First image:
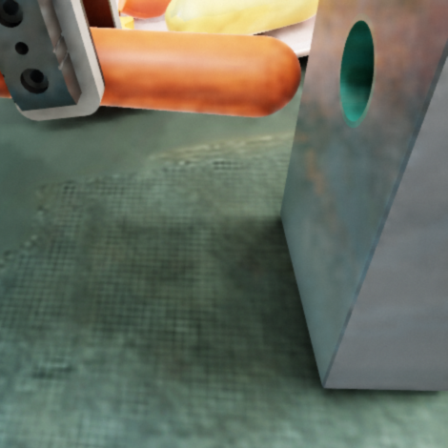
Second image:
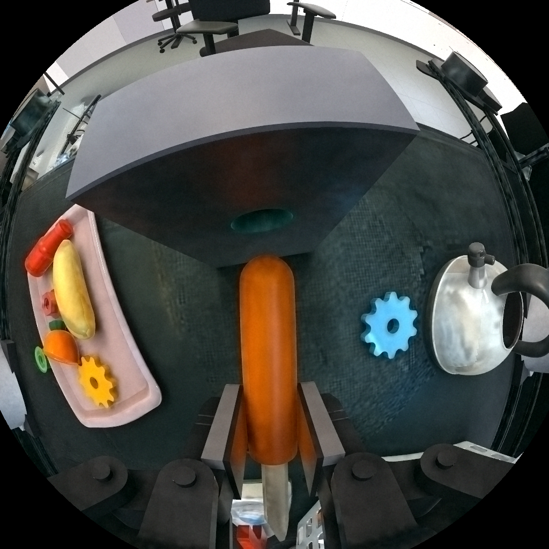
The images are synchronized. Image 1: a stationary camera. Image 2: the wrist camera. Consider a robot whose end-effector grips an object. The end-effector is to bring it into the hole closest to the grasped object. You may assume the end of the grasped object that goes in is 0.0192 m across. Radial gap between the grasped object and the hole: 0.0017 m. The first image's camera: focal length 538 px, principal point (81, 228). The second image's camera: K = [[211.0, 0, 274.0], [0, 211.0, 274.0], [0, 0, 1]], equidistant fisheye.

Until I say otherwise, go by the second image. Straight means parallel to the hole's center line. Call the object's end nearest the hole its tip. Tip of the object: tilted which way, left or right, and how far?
8° to the right
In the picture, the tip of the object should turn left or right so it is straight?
left
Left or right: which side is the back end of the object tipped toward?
Left
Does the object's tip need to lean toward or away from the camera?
It needs to lean toward the camera.
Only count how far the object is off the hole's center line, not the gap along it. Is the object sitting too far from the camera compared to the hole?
Yes
